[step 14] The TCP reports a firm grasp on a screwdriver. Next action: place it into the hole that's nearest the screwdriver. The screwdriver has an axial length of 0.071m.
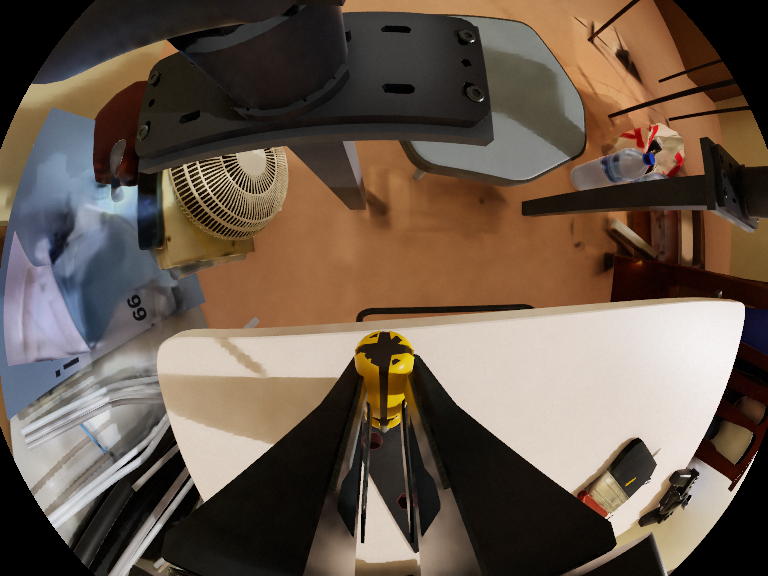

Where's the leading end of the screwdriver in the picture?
(384, 429)

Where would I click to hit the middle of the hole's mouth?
(372, 440)

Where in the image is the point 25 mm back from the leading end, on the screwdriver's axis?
(383, 411)

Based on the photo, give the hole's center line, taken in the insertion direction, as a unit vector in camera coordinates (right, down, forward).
[0.00, 0.76, 0.65]

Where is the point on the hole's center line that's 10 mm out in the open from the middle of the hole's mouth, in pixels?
(372, 434)

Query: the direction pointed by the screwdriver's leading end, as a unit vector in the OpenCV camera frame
[0.00, 0.73, 0.68]

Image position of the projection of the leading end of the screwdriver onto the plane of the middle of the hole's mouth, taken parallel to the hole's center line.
(384, 430)

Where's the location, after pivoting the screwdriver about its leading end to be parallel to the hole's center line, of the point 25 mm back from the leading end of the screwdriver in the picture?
(384, 409)

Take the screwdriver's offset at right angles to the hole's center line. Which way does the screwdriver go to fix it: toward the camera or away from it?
Toward the camera, 5 mm.

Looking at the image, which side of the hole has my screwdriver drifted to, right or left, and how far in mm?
Right, 6 mm

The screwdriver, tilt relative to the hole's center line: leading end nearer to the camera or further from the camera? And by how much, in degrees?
Further, 2 degrees

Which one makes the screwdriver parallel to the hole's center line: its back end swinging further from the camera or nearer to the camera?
Further
